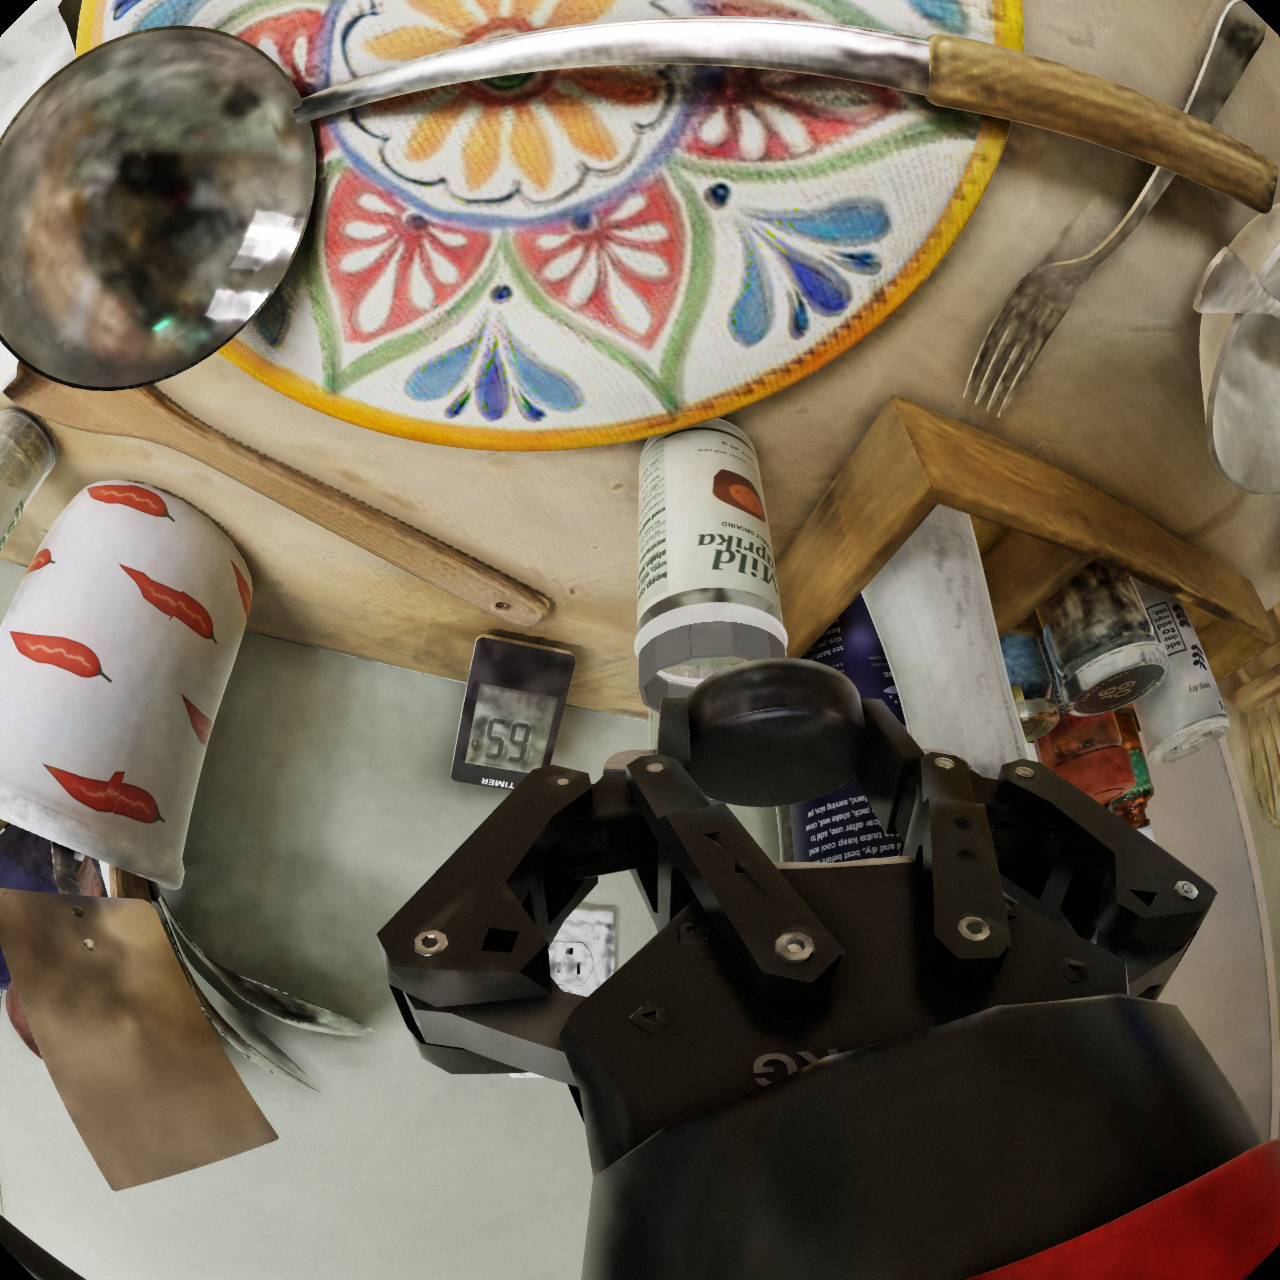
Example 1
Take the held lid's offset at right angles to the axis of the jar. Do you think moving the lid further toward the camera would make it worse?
Yes
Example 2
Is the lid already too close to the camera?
Yes
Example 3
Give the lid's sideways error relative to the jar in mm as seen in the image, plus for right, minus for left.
+15.9 mm
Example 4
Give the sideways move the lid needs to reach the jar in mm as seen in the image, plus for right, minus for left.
-15.9 mm
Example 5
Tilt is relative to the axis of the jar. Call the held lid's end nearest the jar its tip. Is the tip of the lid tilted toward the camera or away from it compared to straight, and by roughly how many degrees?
Away from the camera, 11.3°
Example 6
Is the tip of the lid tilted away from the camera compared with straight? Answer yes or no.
yes
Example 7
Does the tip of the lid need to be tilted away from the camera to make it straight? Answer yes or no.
no
